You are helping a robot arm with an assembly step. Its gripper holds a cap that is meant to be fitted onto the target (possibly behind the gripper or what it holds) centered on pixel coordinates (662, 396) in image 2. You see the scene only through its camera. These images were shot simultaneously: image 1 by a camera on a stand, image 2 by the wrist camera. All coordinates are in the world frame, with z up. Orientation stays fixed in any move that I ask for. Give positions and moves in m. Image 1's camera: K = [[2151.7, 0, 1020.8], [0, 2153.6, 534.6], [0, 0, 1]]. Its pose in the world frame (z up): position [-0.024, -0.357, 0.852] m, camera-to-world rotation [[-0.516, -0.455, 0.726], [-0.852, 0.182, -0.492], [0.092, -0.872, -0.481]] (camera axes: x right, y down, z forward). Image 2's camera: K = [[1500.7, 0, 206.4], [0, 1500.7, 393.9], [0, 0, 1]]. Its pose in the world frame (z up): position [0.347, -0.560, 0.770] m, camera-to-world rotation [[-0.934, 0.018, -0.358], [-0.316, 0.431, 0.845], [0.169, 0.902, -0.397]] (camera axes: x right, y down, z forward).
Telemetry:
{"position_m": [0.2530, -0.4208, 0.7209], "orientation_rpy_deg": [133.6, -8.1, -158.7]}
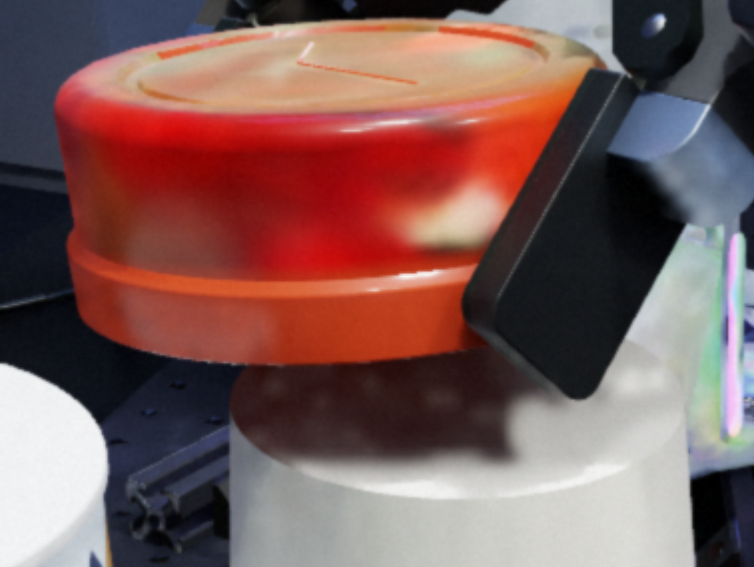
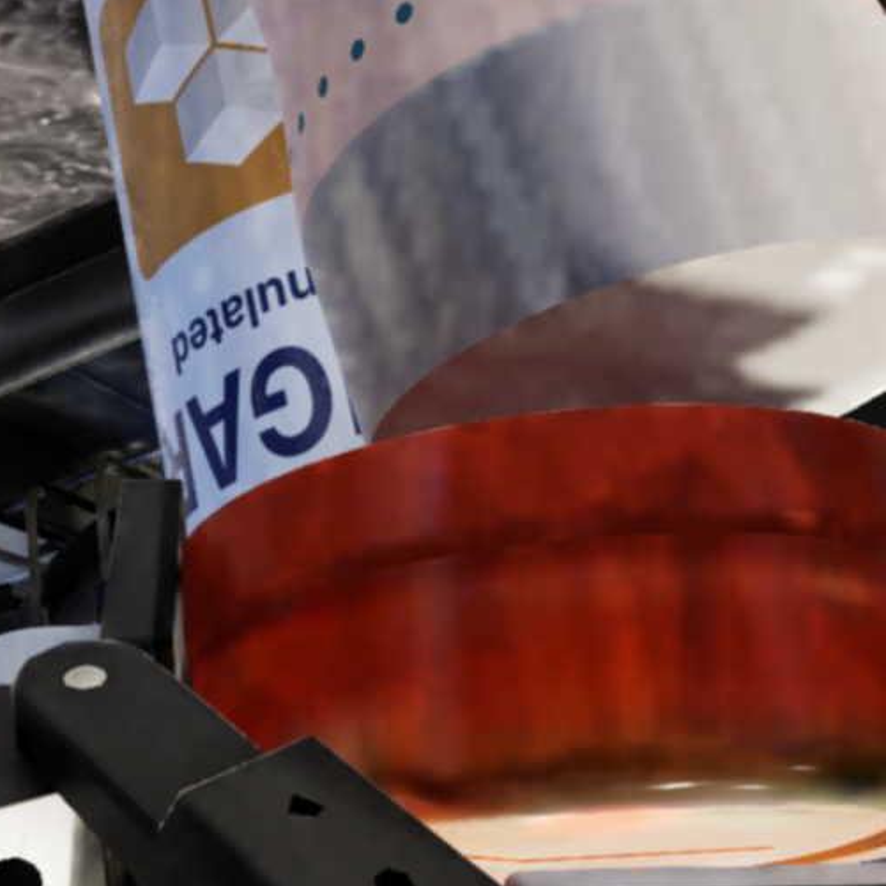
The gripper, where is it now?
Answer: [0.2530, -0.4208, 0.7209]
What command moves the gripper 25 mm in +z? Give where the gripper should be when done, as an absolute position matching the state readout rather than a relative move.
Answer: [0.2530, -0.4208, 0.7459]
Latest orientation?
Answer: [133.6, -8.1, -158.7]
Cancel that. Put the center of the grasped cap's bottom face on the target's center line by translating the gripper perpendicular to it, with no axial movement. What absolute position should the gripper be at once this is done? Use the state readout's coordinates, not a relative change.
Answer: [0.2400, -0.4296, 0.7209]
